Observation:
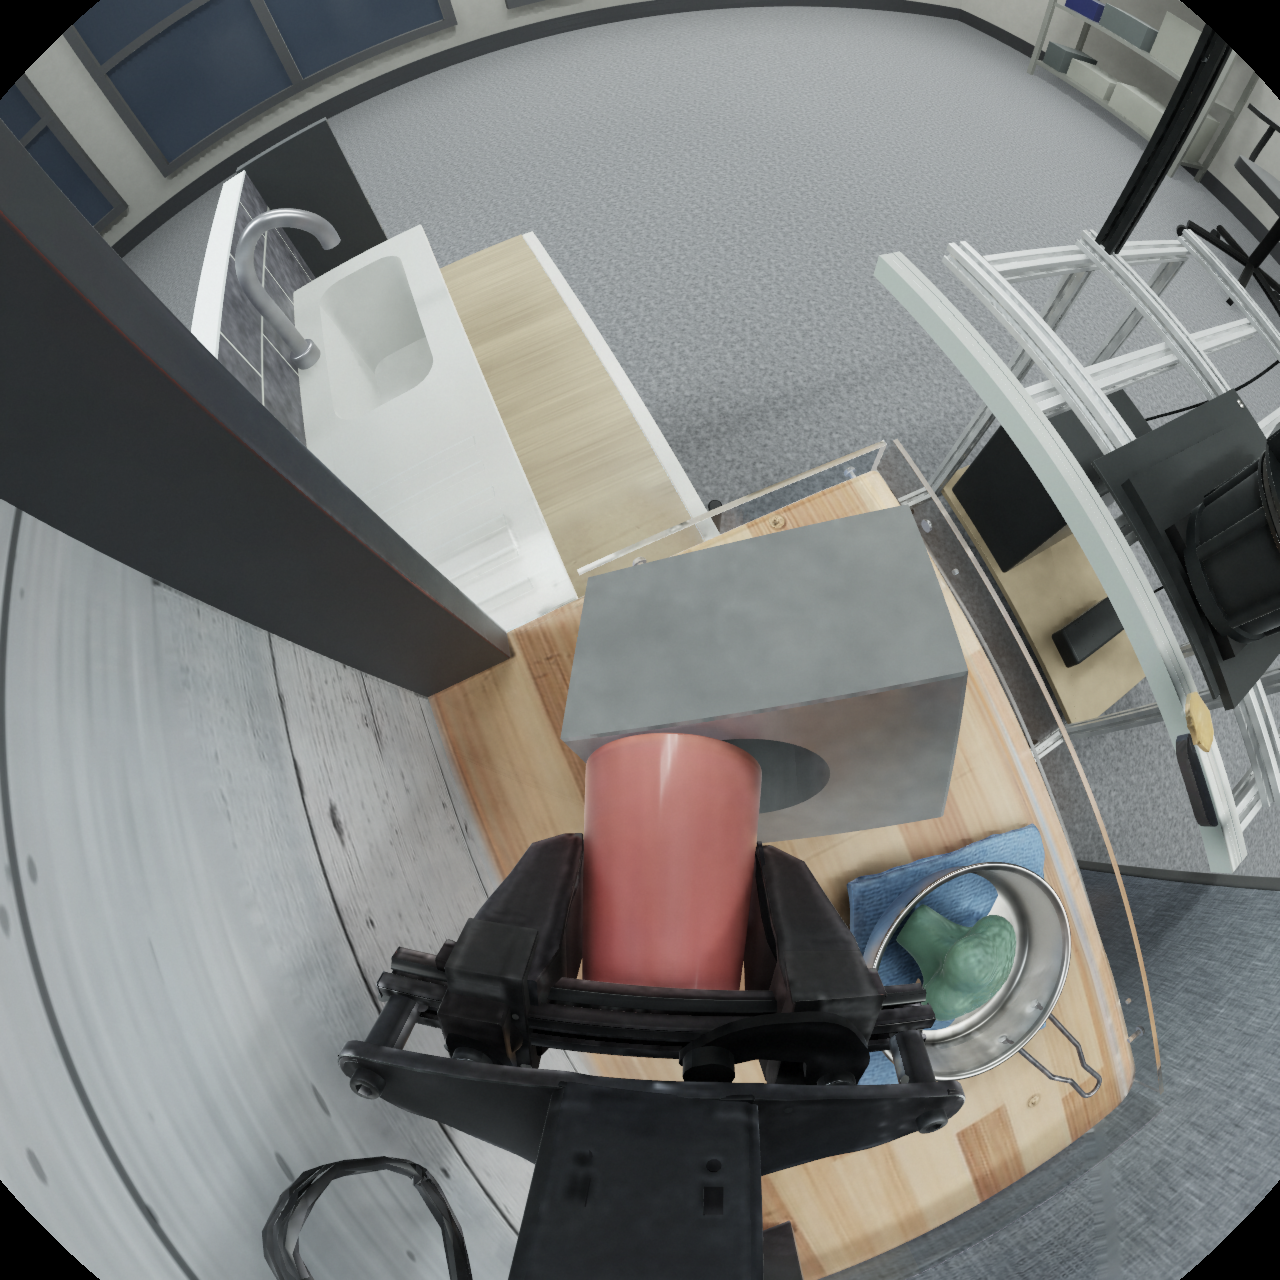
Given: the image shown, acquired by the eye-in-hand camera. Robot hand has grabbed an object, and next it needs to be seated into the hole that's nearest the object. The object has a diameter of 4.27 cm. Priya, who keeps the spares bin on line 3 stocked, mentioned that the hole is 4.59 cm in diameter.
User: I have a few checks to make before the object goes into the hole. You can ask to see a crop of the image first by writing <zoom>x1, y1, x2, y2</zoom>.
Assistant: <zoom>350, 510, 960, 1120</zoom>
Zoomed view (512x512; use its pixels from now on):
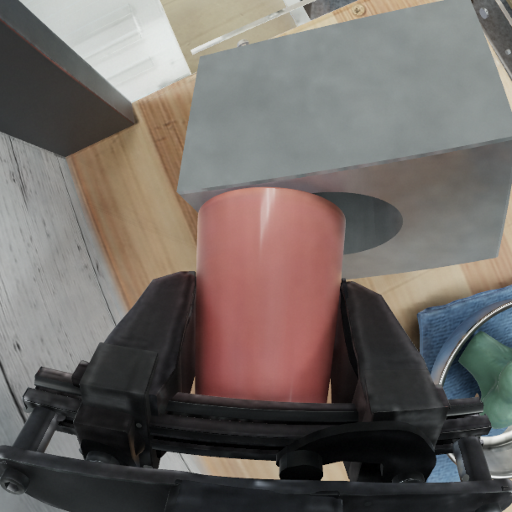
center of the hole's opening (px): (327, 228)
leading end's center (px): (271, 222)
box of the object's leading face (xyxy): [198, 186, 345, 249]
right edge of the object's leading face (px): (345, 222)
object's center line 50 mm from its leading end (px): (261, 396)
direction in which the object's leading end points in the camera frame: [0.08, -0.78, 0.62]
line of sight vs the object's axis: 65 deg
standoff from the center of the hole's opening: 1.2 mm
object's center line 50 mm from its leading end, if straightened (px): (262, 396)
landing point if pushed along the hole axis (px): (271, 218)
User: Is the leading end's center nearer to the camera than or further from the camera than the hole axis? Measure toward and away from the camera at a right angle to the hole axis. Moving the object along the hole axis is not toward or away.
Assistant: nearer
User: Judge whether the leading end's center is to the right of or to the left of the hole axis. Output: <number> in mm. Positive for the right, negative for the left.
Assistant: -16.4
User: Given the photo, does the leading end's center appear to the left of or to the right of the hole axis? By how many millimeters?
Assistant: left, 16.4 mm
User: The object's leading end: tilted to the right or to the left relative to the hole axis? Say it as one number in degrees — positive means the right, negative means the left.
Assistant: 0
